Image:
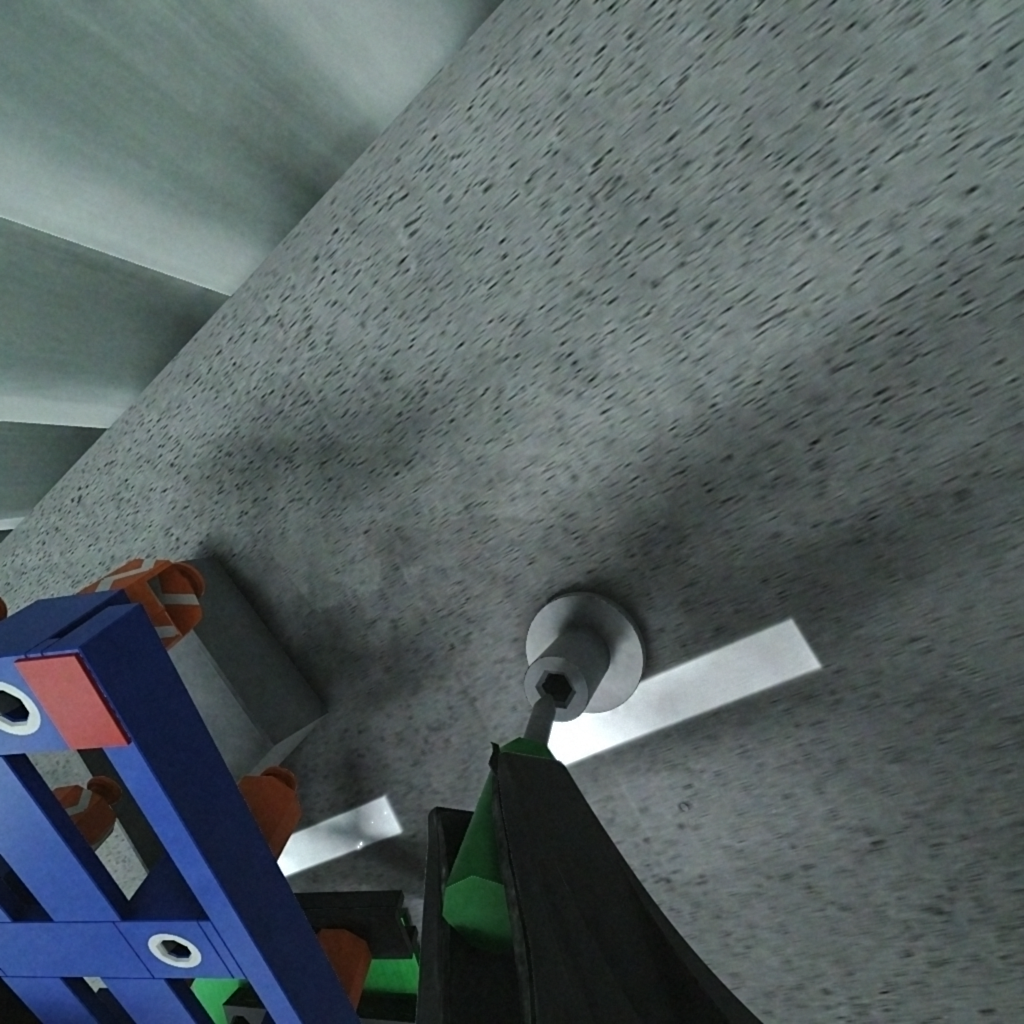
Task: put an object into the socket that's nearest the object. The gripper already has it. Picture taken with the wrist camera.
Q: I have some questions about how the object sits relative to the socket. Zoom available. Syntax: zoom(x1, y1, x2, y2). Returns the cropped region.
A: zoom(490, 660, 600, 770)
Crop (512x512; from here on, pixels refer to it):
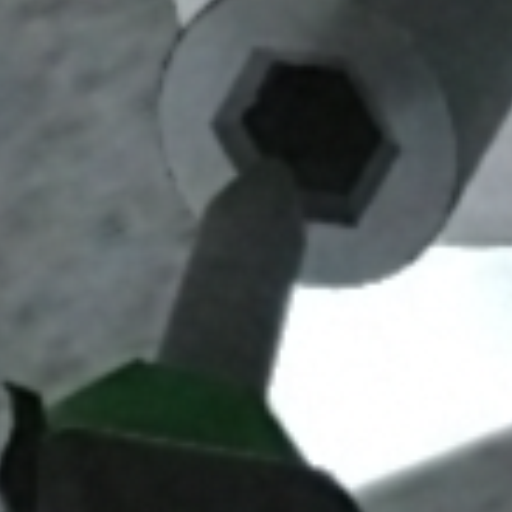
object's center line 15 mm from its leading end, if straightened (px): x=193, y=274
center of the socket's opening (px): x=305, y=137
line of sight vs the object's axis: 32.7°
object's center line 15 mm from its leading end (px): x=231, y=309
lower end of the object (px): x=269, y=175
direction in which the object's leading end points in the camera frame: [0.22, -0.21, 0.95]

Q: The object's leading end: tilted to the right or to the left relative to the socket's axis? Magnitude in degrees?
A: 8.9° left

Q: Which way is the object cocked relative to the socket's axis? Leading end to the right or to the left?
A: left
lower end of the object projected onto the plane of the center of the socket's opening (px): x=296, y=140
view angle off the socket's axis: 28.6°
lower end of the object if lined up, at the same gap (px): x=278, y=171

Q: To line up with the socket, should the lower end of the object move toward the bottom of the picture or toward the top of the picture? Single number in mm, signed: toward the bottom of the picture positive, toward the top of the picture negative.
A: -0.4

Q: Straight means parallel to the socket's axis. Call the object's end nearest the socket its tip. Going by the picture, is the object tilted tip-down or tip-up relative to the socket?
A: tip-up

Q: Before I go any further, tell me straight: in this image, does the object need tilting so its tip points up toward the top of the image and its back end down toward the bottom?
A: No
